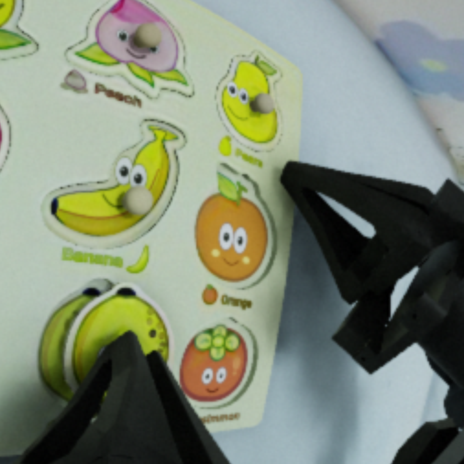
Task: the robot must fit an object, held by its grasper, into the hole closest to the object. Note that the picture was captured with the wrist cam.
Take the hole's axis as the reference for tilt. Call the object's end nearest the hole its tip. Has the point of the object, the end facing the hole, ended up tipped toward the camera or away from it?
Away from it
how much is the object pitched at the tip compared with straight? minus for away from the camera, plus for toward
-7°
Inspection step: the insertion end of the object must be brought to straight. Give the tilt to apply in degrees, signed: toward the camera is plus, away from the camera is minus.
7°
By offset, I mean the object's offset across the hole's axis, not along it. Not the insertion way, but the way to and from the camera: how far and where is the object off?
9 mm too far from the camera
